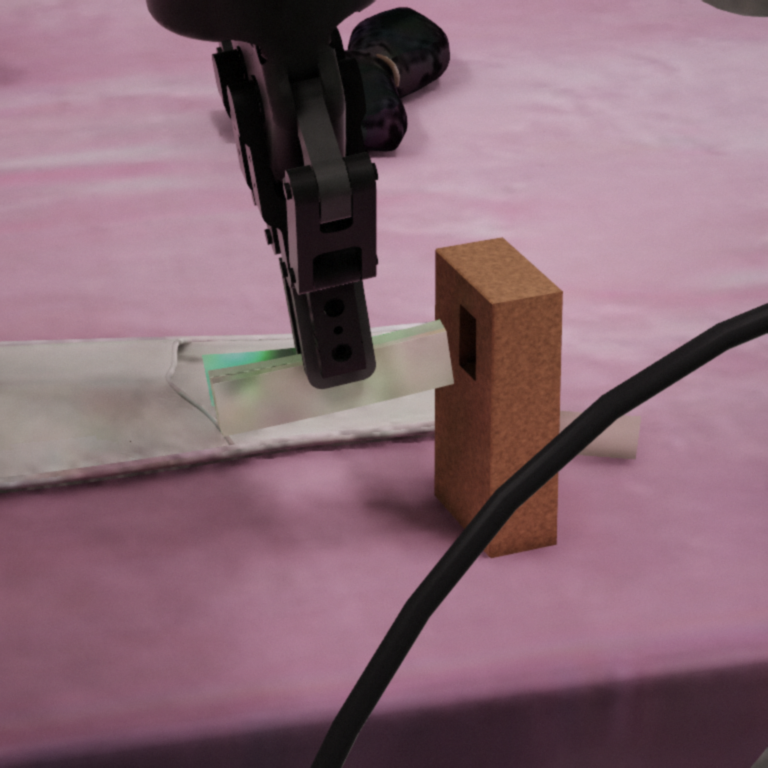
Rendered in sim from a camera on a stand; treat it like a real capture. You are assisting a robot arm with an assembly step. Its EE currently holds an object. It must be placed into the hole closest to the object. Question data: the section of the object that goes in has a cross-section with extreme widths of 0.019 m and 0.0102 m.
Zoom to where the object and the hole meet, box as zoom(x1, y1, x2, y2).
zoom(220, 210, 560, 550)
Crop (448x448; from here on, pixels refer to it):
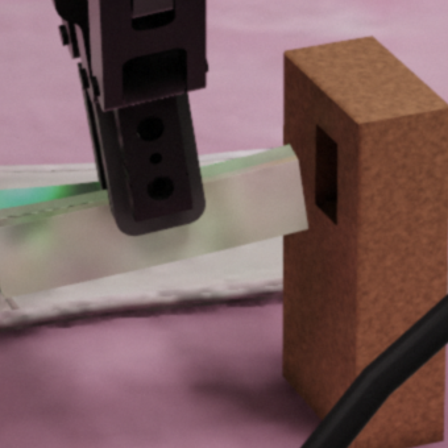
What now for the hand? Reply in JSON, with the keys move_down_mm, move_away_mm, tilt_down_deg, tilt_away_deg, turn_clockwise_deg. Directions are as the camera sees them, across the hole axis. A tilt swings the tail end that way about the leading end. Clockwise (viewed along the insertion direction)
{"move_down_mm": -1.7, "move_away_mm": -0.6, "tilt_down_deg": -2, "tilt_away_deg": -13, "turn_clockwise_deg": 1}
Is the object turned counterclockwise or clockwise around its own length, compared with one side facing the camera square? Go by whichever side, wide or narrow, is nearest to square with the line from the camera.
clockwise
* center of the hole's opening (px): (326, 174)
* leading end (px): (299, 186)
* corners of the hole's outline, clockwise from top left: (315, 122), (337, 144), (336, 226), (315, 204)
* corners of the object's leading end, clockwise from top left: (289, 143), (298, 159), (308, 229), (300, 212)
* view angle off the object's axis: 82°
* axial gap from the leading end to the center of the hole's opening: 0.007 m
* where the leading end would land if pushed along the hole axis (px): (326, 181)
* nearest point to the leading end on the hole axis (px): (298, 179)
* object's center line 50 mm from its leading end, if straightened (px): (106, 221)
